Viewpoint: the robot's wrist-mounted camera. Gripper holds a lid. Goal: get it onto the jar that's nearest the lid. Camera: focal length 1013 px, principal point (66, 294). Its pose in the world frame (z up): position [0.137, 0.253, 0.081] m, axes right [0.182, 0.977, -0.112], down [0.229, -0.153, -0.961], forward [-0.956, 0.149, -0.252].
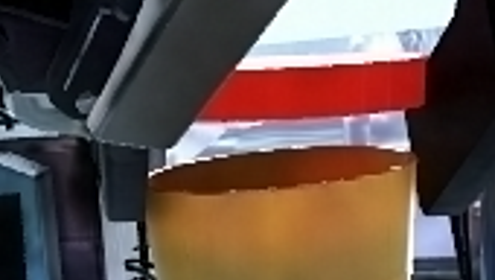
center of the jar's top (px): (273, 165)
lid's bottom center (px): (271, 107)
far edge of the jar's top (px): (272, 147)
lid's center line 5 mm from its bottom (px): (271, 77)
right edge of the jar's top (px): (416, 153)
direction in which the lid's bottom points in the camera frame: [0.05, 0.97, 0.25]
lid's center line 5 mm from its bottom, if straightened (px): (269, 77)
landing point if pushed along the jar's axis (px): (274, 159)
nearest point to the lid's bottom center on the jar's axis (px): (269, 112)
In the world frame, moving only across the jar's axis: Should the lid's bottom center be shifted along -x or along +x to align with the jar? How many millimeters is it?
6.5 mm +x
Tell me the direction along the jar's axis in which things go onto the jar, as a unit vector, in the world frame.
[0.00, 0.00, -1.00]
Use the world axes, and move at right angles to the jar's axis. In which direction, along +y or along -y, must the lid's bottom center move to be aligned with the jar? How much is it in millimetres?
2.8 mm -y
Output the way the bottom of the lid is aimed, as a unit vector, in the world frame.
[-0.01, -0.06, -1.00]
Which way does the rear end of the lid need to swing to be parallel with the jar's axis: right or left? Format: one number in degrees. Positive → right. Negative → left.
-3
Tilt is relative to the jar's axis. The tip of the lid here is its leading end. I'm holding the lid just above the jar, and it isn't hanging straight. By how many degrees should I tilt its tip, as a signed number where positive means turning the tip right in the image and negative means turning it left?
3°
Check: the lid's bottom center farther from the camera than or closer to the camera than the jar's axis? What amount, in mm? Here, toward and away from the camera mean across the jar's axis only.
Unclear from this view: somewhere between 4.0 mm closer and 10.0 mm farther. I'd look again from closer, or from another side.
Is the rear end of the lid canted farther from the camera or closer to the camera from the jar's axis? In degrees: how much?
1° farther
